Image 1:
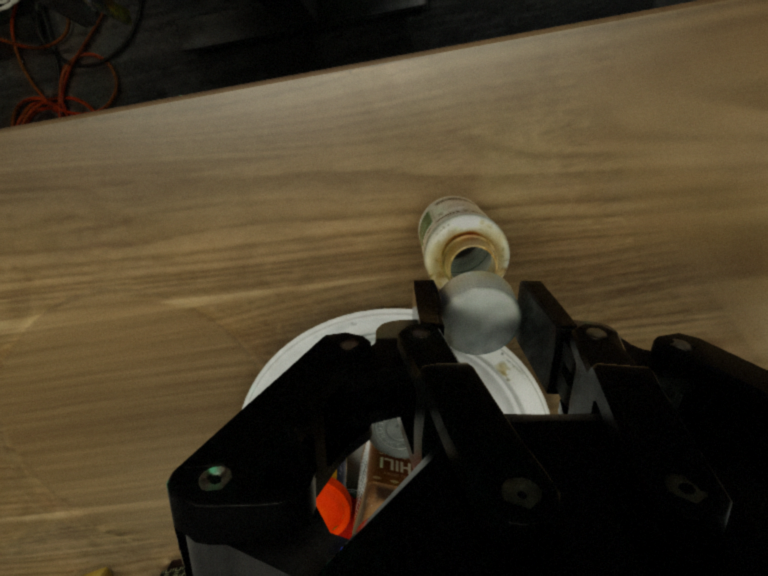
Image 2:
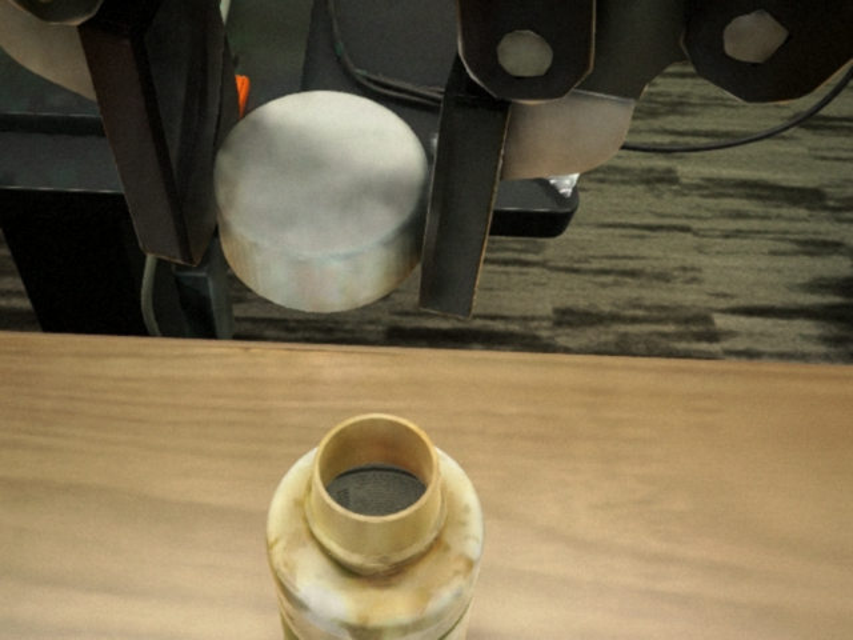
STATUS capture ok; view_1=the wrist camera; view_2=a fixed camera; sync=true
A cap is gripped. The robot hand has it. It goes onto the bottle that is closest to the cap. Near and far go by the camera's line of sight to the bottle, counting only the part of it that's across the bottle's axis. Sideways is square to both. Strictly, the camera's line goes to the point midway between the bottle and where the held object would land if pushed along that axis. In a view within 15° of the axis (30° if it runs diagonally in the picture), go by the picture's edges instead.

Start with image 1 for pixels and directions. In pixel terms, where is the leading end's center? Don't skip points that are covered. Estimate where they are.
(474, 305)

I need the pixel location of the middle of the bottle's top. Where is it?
(473, 268)

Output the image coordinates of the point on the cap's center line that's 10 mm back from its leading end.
(479, 321)

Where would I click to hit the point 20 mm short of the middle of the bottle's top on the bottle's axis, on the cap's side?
(480, 281)

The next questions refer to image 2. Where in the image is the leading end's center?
(325, 224)

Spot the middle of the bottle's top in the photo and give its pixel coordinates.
(376, 464)

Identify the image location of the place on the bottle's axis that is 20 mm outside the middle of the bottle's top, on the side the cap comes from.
(376, 396)

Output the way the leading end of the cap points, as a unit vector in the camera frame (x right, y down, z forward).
[-0.06, 0.50, 0.87]

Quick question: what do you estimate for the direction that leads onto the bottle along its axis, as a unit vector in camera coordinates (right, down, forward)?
[-0.04, 0.66, 0.75]

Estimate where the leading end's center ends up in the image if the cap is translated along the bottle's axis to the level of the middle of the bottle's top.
(337, 448)

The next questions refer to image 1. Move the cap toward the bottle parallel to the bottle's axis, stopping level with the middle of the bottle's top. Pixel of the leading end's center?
(456, 264)

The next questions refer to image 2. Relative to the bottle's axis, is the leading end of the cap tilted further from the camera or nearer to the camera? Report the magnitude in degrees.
Further, 11°

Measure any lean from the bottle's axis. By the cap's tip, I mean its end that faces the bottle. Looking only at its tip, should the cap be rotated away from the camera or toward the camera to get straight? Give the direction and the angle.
Toward the camera, 11°

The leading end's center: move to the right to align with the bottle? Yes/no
Yes

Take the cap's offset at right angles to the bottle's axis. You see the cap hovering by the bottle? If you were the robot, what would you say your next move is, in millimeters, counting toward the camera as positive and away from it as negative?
+3.7 mm

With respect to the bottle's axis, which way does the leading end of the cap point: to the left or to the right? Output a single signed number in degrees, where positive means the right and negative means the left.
0
